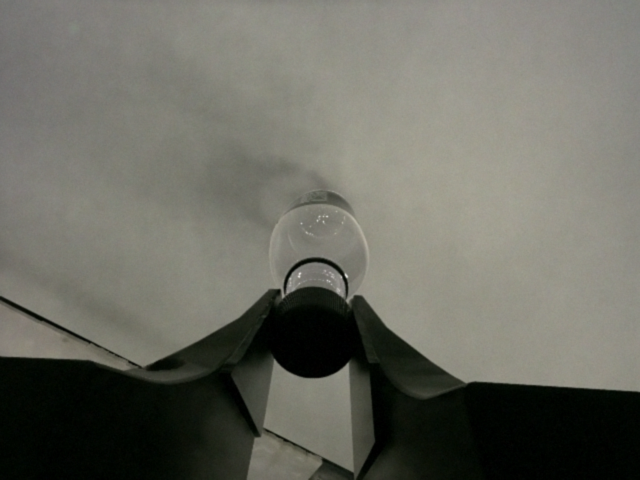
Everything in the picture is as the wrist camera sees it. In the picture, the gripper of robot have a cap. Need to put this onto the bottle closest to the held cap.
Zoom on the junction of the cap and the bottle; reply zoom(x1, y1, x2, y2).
zoom(210, 190, 390, 370)
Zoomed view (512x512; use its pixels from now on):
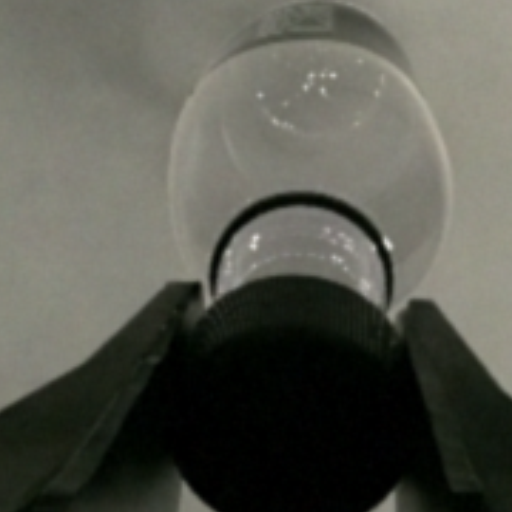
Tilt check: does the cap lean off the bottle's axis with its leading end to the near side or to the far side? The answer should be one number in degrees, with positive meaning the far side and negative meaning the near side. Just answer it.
-2
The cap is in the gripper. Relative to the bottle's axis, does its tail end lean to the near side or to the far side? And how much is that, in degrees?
2 degrees to the far side
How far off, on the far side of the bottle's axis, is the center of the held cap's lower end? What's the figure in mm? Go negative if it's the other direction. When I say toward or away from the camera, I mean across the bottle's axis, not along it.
-4
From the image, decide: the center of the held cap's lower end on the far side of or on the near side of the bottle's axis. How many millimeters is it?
4 mm to the near side
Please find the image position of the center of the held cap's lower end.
[295, 375]
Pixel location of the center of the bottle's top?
[298, 321]
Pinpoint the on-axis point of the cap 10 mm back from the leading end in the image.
[291, 420]
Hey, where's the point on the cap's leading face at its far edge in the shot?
[288, 470]
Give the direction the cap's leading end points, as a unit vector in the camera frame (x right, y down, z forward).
[0.03, -0.34, 0.94]
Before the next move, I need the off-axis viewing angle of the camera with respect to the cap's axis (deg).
32
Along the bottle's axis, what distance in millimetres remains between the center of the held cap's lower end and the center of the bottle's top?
23 mm
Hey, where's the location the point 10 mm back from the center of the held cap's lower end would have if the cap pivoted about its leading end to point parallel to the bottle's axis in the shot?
[292, 418]
